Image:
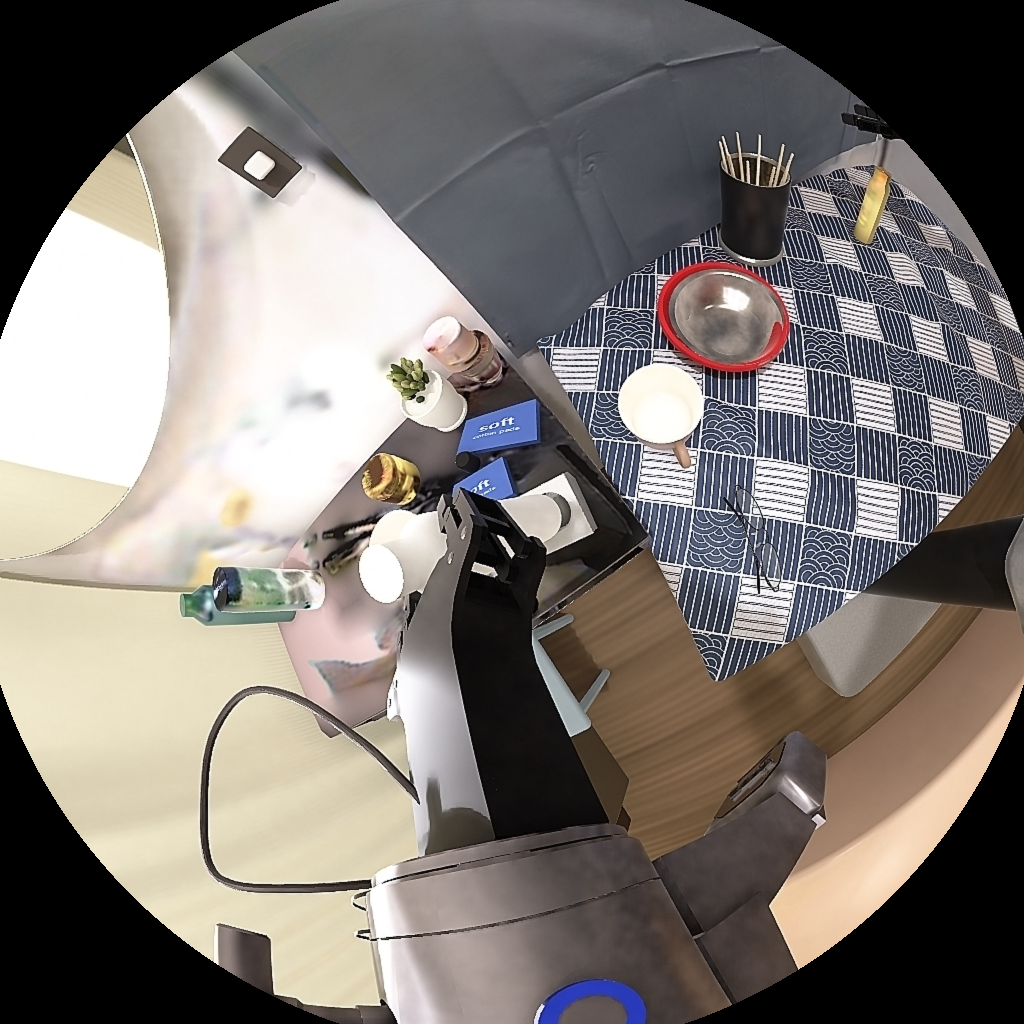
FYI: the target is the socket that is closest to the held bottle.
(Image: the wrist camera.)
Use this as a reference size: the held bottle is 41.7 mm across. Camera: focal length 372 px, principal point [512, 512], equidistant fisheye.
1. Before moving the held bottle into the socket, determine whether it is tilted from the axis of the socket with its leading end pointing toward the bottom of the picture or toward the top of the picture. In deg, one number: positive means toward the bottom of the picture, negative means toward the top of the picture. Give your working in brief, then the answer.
Leading end at [538, 517]
50 mm back along its center line: [518, 525]
If it were straight, that would be at [524, 529]
The difference has a component of 3.8 px toward the top of the picture
At about 1.29 px/mm, that's 3.8 / 1.29 = 2.9 mm
Its back end leans asin(2.9 / 50) = 3° that way, so its leading end points toward the bottom of the picture
=> 3
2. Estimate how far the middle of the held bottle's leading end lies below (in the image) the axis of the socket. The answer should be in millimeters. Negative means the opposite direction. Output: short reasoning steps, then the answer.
Leading end at [538, 517], socket at [550, 512]
Gap along the axis ≈ 57.9 mm
Pushed straight in, it lands at [550, 507]
Its miss has a component of 5.0 px toward the top of the picture
Scale that way ≈ 0.95 px/mm
Offset = 5.0 / 0.95 = 5.3 mm
=> -5.3
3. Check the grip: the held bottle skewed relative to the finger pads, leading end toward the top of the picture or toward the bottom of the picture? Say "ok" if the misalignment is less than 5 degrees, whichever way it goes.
ok
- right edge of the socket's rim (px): [571, 513]
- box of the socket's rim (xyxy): [530, 492, 571, 533]
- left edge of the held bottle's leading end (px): [516, 516]
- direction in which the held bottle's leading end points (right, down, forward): [0.37, -0.10, 0.92]
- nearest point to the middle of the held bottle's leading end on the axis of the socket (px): [538, 523]
